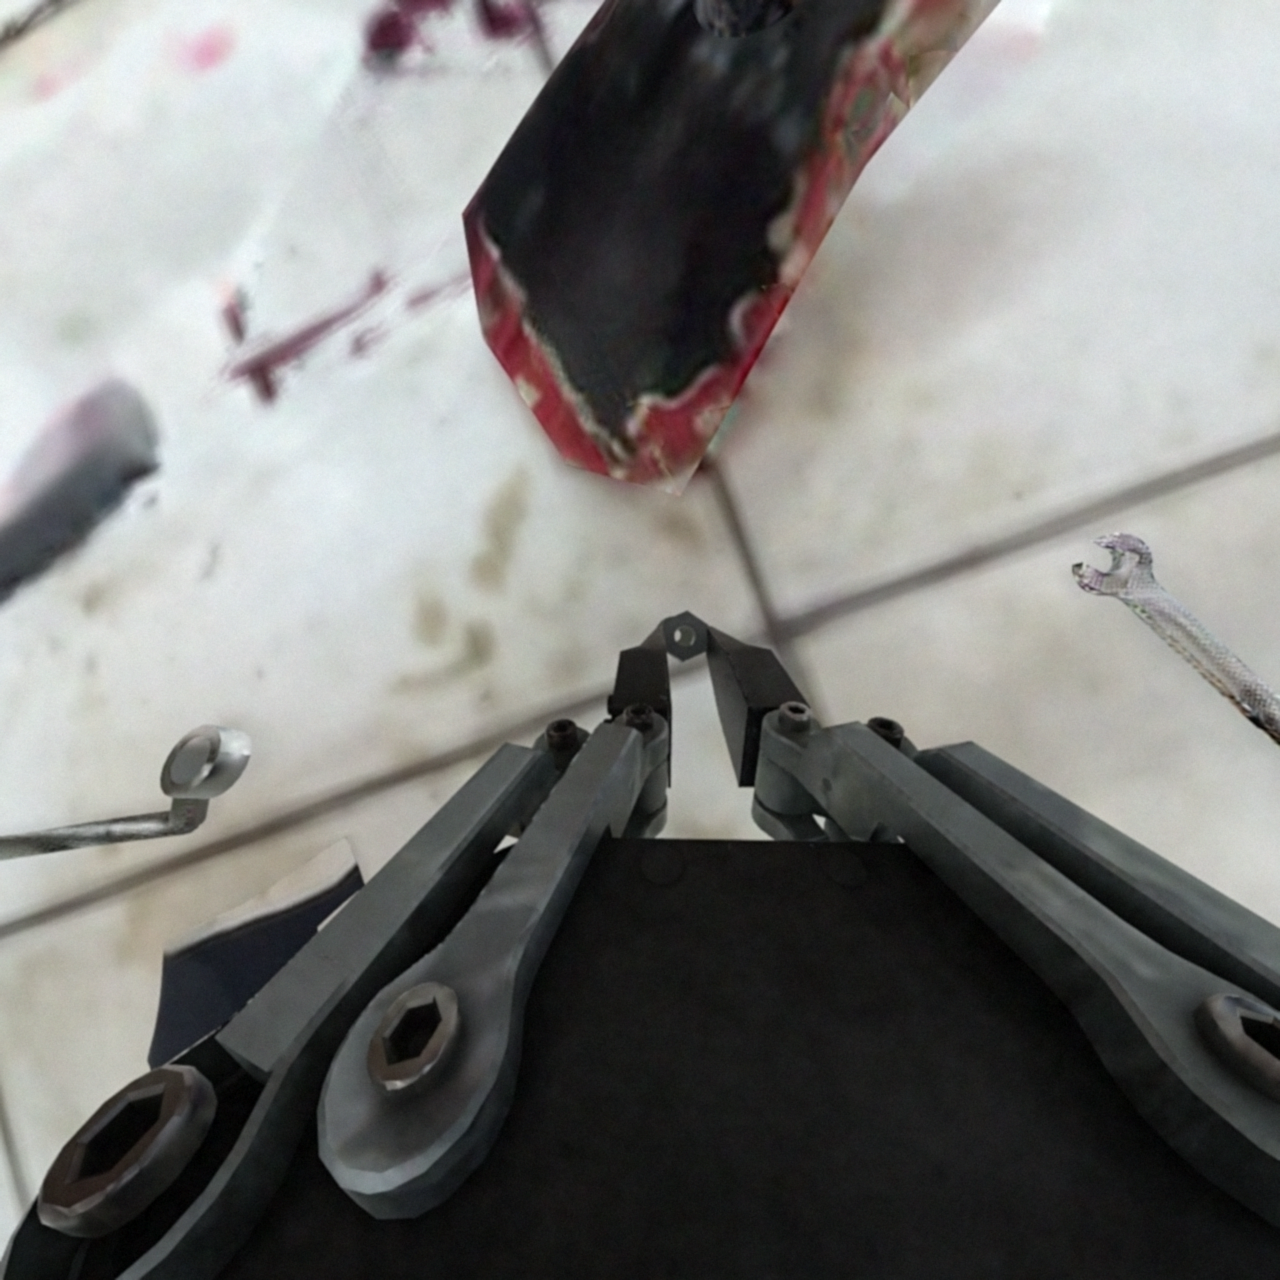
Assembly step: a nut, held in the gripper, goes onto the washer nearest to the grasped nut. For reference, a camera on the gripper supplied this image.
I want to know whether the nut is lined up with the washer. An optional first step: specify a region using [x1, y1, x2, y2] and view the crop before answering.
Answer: [640, 580, 740, 680]
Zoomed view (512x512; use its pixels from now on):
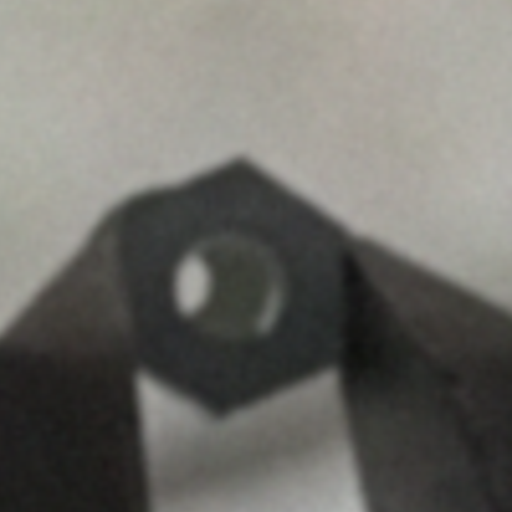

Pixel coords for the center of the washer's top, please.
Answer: (173, 282)

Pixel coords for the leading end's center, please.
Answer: (221, 299)

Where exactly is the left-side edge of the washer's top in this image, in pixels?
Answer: (75, 282)

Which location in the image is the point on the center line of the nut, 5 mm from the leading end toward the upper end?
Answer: (228, 290)

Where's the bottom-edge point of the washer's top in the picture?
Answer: (173, 381)

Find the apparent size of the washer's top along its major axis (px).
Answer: 198

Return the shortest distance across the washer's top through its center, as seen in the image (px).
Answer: 194

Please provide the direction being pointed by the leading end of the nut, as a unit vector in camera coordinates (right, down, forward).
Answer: [0.03, 0.12, 0.99]

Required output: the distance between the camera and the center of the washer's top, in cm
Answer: 15.9 cm

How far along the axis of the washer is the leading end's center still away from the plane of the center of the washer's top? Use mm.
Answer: Unclear from nearly end-on: roughly 22 to 39 mm. A side view would help.

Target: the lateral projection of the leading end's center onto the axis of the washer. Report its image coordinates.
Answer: (169, 269)

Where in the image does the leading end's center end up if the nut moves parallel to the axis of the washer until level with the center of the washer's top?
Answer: (217, 308)

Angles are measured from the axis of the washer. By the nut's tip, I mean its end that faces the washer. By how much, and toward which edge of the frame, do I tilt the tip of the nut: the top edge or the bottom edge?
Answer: 5° toward the top edge

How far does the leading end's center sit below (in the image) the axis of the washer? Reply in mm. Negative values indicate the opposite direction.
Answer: 2.1

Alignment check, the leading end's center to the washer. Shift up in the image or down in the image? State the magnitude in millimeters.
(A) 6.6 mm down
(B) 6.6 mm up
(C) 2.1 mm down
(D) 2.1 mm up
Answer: D
